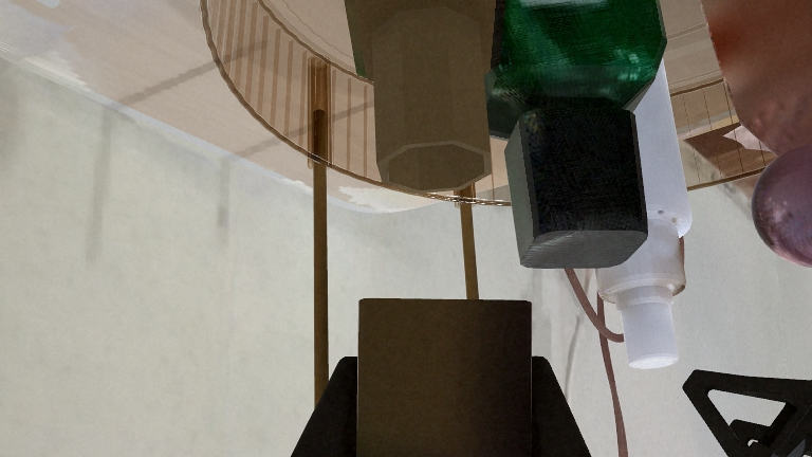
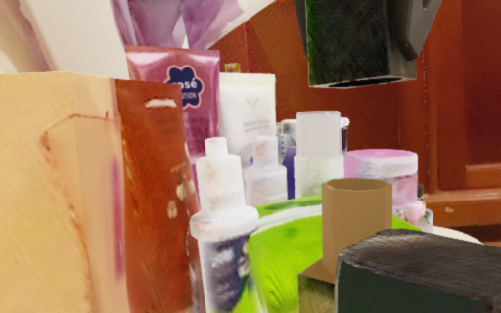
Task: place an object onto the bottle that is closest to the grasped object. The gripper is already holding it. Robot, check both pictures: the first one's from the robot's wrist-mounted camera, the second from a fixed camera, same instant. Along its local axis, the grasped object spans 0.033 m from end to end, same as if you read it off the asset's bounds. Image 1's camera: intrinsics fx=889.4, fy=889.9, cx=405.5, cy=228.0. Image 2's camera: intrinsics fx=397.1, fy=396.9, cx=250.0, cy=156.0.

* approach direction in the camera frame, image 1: [-0.04, -0.92, 0.38]
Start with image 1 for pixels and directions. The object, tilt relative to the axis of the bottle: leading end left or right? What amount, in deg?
right, 4°
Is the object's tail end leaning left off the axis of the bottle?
yes
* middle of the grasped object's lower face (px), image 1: (444,328)
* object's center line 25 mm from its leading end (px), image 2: (359,9)
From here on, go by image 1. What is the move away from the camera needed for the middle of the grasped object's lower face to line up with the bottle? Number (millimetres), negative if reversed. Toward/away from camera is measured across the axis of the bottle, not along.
+7.3
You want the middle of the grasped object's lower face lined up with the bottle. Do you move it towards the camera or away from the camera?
away
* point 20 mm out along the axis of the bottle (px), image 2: (356,125)
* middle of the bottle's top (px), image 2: (356,184)
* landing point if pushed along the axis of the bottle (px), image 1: (433,151)
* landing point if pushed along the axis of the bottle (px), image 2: (363,180)
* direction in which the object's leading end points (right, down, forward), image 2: [0.08, 0.99, 0.08]
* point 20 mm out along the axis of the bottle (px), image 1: (440,264)
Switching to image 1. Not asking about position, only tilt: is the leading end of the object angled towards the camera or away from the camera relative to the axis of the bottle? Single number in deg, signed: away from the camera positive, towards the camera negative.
+1
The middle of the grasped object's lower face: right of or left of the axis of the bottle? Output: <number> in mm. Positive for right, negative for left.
-0.1
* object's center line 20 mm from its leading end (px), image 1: (443,445)
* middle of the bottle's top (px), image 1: (434,168)
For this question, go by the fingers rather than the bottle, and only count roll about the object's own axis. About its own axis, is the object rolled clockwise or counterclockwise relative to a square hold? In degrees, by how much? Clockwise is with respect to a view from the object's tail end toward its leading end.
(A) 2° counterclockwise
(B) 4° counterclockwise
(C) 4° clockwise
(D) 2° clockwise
D
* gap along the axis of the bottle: 34.3 mm
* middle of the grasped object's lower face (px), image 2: (364,82)
